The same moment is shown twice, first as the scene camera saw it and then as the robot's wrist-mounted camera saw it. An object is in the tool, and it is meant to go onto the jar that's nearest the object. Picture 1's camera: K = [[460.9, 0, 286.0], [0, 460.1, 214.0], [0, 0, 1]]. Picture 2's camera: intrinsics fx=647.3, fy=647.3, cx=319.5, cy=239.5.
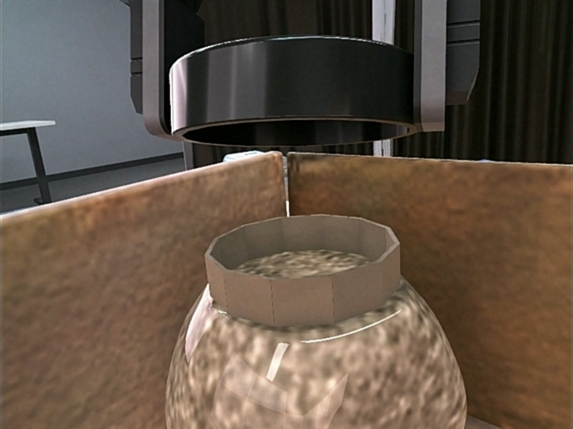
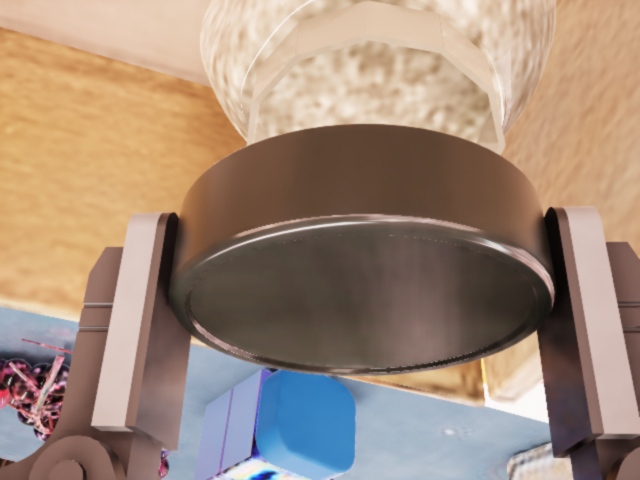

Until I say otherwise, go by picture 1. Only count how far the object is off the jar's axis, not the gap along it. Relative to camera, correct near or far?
Far
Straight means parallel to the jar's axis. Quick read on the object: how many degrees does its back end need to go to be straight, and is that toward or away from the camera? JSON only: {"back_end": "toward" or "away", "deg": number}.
{"back_end": "toward", "deg": 12.6}
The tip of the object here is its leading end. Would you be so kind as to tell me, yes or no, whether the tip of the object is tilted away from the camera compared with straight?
No
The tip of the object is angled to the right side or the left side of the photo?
It is angled to the left side.
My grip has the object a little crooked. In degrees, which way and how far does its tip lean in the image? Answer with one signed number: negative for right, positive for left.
2.9°
